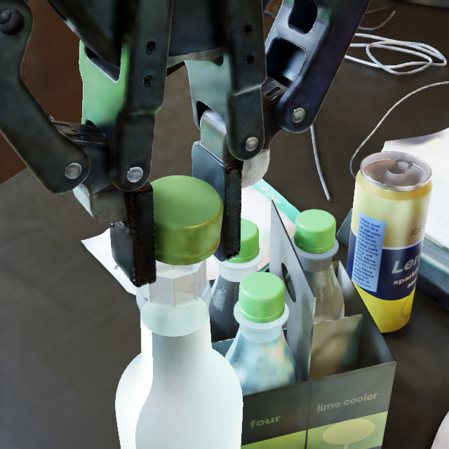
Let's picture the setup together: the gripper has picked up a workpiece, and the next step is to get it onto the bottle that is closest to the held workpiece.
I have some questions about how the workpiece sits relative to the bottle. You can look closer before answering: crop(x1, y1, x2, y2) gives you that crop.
crop(90, 180, 220, 310)
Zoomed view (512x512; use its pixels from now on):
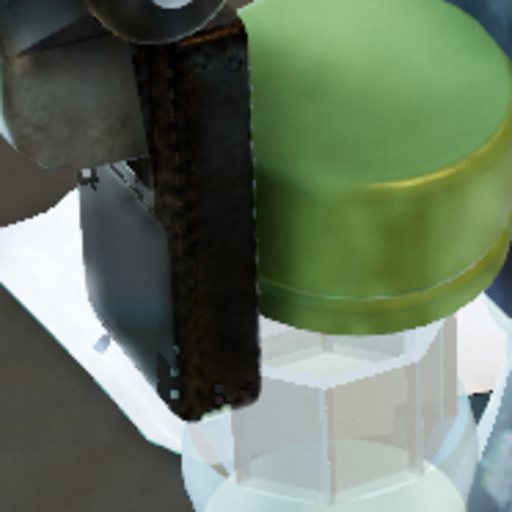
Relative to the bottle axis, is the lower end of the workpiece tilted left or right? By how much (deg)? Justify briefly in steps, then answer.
Lower end at (349, 223)
10 mm back along its center line: (355, 133)
If it were straight, that would be at (344, 124)
The difference has a component of 10.0 px right
At about 12.11 px/mm, that's 10.0 / 12.11 = 0.8 mm
Its upper end leans asin(0.8 / 10) = 5° that way, so its lower end points left
So: 5 deg left
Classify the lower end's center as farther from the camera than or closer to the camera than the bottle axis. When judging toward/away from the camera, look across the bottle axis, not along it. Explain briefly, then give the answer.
Lower end at (349, 223), bottle at (323, 306)
Gap along the axis ≈ 5.5 mm
Pushed straight on, it lands at (351, 276)
Its miss has a component of 28.2 px farther from the camera
Scale that way ≈ 7.01 px/mm
Offset = 28.2 / 7.01 = 4.0 mm
So: farther
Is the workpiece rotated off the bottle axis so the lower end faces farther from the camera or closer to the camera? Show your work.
If it were straight, the workpiece would be seen about 55° from end-on
It's seen about 48° from end-on
Its upper end leans 55 - 48 = 7° closer to the camera, so its lower end points farther from the camera
So: farther
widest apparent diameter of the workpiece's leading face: 324 px
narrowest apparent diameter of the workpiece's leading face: 217 px
